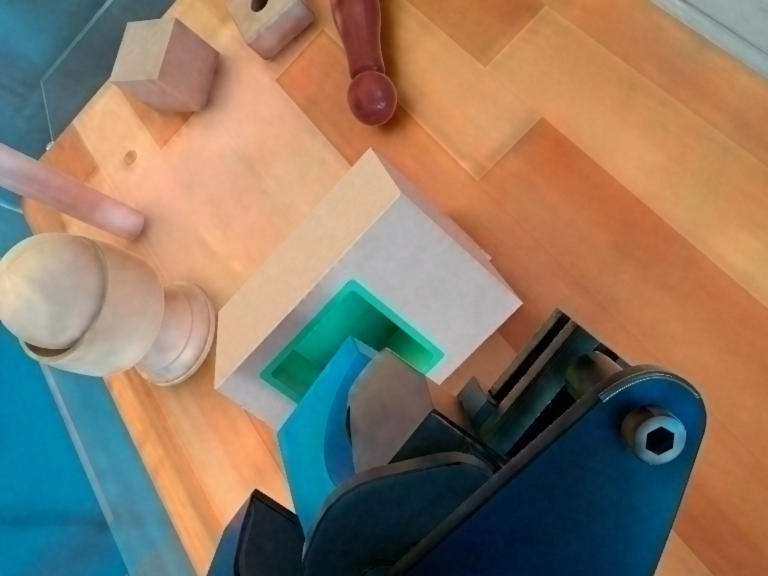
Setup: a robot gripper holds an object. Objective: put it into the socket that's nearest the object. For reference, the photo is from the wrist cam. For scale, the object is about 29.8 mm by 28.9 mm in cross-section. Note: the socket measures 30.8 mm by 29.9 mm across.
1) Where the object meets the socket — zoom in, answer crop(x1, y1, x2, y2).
crop(120, 220, 470, 570)
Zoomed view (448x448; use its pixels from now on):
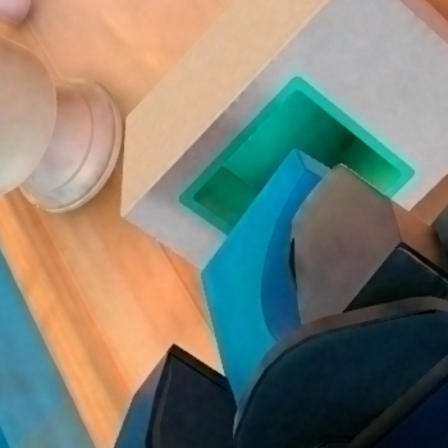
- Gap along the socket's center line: 16.8 mm
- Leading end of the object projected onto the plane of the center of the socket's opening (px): [295, 198]
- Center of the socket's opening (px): [298, 185]
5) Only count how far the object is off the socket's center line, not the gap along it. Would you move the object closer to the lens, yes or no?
Yes
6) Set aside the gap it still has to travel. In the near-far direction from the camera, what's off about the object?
It's too far from the camera.
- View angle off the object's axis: 33°
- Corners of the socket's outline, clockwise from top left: [296, 87], [403, 173], [300, 275], [191, 198]
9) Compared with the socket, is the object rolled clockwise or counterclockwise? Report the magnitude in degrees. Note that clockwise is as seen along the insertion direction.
Counterclockwise, 6°
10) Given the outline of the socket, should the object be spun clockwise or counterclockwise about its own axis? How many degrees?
Clockwise, 6°
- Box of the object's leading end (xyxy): [197, 144, 412, 335]
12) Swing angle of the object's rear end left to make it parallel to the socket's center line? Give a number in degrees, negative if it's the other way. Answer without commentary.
5
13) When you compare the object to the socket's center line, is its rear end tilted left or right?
Right
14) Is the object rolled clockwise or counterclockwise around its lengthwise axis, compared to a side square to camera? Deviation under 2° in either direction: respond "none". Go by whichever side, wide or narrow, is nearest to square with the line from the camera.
Counterclockwise
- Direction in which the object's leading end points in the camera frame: [-0.25, -0.35, 0.90]
